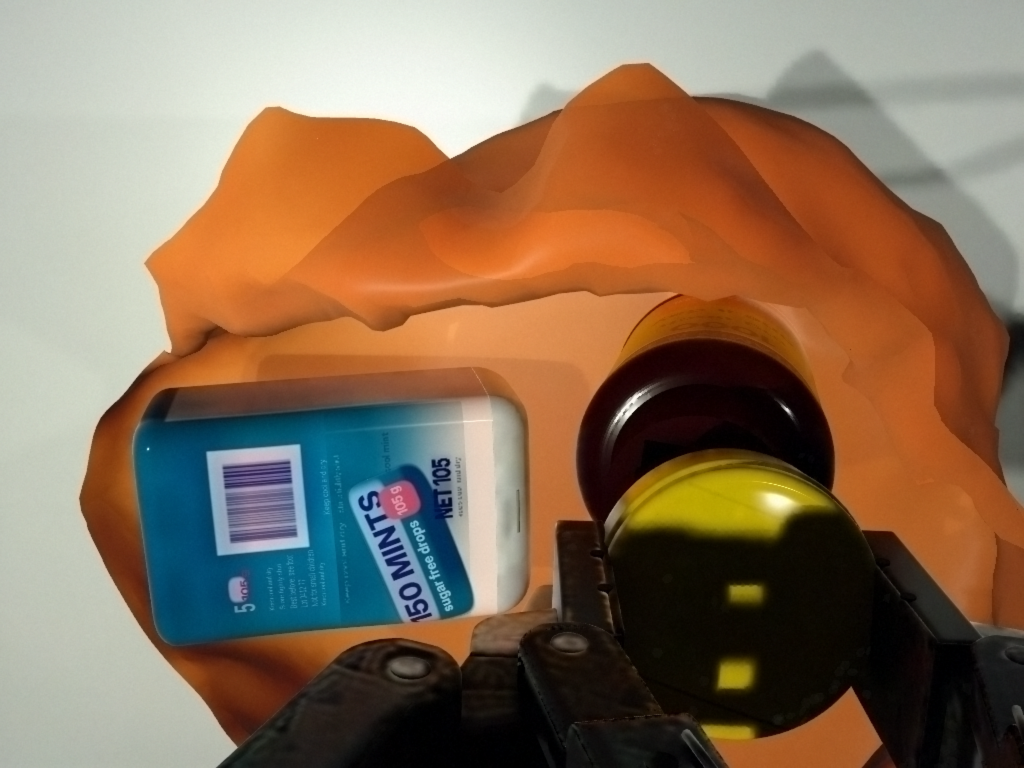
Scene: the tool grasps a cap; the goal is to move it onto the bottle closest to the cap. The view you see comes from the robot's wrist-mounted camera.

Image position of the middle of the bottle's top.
(696, 507)
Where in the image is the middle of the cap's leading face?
(722, 576)
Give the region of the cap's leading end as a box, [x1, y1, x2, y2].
[593, 448, 853, 699]
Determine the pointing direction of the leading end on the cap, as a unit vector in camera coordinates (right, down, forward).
[0.02, -0.14, 0.99]
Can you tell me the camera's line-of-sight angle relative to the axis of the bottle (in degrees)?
19°
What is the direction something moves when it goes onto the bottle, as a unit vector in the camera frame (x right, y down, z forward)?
[0.21, -0.22, 0.95]
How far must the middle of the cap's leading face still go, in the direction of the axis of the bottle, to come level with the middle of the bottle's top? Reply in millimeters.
22 mm
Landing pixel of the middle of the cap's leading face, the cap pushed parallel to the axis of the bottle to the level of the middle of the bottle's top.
(725, 526)
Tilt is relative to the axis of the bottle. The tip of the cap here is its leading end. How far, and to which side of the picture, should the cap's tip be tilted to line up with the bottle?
10° to the right
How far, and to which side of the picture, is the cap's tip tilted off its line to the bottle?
10° to the left
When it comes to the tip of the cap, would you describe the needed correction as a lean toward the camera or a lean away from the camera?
Toward
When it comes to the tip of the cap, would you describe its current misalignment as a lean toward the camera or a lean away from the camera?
Away
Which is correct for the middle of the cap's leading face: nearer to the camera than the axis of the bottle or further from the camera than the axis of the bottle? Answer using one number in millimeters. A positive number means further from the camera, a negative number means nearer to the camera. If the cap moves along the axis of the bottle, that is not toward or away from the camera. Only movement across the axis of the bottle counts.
3
